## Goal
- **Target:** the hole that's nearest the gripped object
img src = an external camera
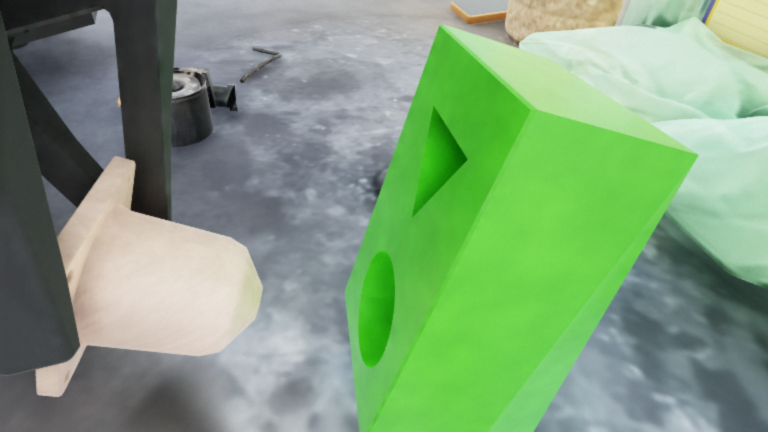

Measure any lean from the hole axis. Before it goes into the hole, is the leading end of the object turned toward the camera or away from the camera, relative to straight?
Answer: away
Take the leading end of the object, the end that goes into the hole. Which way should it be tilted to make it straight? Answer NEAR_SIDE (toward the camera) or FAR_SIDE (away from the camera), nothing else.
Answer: NEAR_SIDE
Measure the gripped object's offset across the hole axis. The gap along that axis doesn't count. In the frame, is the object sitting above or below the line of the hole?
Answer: Below
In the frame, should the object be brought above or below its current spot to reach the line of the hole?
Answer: Above
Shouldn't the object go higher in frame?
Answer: Yes
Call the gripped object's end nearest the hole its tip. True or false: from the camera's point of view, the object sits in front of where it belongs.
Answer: False
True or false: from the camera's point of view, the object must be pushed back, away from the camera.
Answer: False
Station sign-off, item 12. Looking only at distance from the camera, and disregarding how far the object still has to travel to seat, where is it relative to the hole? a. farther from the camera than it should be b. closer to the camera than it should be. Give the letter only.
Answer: a
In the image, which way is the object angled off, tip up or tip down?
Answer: Tip down
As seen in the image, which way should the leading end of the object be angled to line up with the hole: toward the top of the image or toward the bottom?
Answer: top
